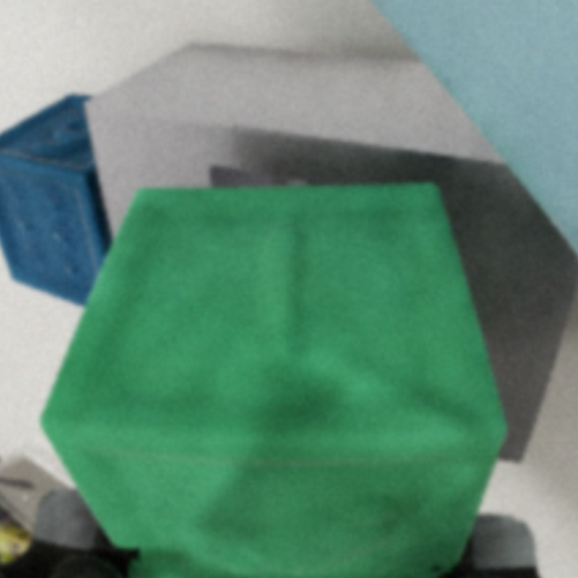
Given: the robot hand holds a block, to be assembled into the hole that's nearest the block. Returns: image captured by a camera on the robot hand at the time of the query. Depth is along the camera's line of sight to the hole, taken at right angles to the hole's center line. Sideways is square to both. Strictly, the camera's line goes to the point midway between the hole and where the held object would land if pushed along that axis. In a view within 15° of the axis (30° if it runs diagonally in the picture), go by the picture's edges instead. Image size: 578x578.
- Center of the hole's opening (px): (321, 281)
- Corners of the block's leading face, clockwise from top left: (135, 184), (438, 178), (418, 376), (182, 378)
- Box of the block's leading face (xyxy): [135, 178, 438, 378]
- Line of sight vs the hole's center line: 44°
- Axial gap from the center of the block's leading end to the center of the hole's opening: 21.1 mm
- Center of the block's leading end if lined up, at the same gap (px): (286, 339)
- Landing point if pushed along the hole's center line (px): (329, 238)
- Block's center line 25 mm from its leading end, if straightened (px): (235, 382)

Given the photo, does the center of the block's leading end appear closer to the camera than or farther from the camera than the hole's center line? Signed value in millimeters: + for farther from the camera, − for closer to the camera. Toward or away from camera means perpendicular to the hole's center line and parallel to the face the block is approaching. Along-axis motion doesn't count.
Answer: -12.8

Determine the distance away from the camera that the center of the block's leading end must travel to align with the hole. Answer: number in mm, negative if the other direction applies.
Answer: 12.8

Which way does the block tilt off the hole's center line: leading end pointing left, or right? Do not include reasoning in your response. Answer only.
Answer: Left

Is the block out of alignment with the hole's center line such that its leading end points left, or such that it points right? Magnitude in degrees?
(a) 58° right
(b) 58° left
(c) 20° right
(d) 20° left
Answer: d
